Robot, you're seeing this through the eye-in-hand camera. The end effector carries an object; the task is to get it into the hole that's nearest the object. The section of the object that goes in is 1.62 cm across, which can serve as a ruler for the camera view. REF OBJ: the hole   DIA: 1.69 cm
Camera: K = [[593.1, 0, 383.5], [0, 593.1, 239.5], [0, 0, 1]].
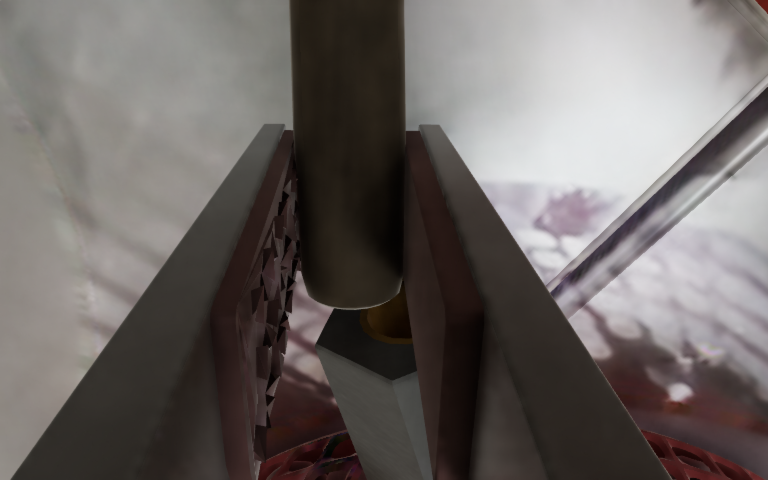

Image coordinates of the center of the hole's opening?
(417, 304)
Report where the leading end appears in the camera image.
(353, 295)
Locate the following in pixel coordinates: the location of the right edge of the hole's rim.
(466, 289)
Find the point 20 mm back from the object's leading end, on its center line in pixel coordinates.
(350, 168)
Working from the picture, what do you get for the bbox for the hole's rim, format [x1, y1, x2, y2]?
[367, 275, 468, 338]
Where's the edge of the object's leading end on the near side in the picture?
(359, 313)
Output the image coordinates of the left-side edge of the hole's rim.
(367, 320)
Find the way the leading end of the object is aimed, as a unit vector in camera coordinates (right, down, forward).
[0.01, 0.96, 0.27]
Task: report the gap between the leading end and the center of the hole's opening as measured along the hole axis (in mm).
5.8 mm
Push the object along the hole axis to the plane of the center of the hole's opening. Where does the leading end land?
(363, 324)
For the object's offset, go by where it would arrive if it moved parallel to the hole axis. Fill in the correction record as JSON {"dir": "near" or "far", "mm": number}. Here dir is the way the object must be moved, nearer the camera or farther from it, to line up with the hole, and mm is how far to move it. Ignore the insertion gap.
{"dir": "far", "mm": 0.7}
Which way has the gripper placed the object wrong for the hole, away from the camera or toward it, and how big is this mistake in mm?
Toward the camera, 0.7 mm.
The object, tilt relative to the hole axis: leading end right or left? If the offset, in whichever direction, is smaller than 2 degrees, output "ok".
Left
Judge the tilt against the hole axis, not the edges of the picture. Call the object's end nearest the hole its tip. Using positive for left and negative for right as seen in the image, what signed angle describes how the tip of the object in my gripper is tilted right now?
16°
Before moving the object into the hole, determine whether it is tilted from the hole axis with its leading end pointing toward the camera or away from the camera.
Toward
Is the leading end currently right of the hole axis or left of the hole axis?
Left
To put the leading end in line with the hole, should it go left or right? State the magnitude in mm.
Right, 9.3 mm
